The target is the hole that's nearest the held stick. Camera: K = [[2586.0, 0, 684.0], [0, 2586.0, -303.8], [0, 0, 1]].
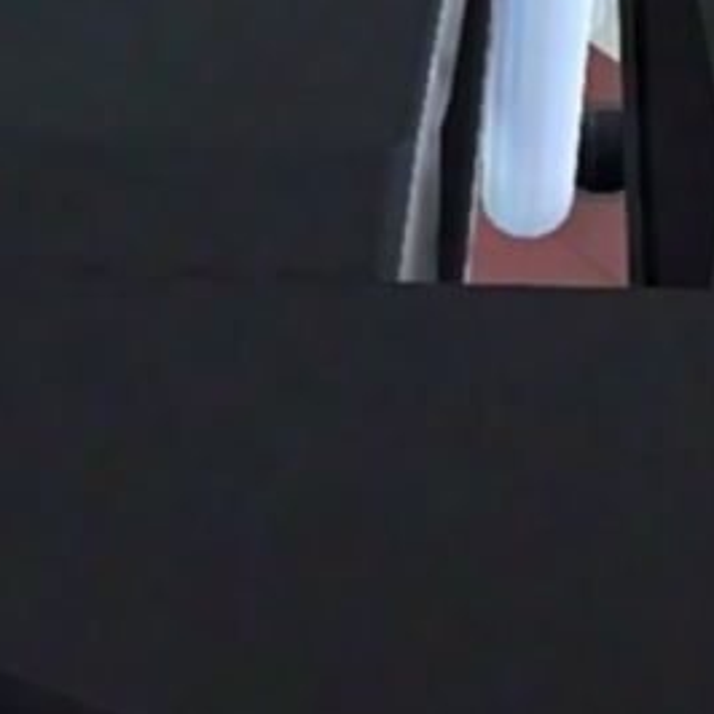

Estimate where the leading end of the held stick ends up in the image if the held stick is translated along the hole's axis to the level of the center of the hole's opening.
(528, 220)

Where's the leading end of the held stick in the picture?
(526, 199)

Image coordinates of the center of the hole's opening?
(604, 150)

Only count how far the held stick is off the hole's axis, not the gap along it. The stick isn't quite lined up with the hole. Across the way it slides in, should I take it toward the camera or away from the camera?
away

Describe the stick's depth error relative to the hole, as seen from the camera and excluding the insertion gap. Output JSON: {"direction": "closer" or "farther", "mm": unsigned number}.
{"direction": "closer", "mm": 6.9}

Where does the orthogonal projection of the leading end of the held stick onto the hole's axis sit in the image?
(603, 129)

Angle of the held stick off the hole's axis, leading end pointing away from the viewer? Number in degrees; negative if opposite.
5

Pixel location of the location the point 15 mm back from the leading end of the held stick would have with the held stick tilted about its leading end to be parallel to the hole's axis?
(521, 96)

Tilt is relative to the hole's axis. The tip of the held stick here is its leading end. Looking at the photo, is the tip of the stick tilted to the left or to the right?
To the left.

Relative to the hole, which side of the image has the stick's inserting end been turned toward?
Left

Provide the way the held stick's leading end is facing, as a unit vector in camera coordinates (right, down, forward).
[-0.08, 0.64, 0.77]
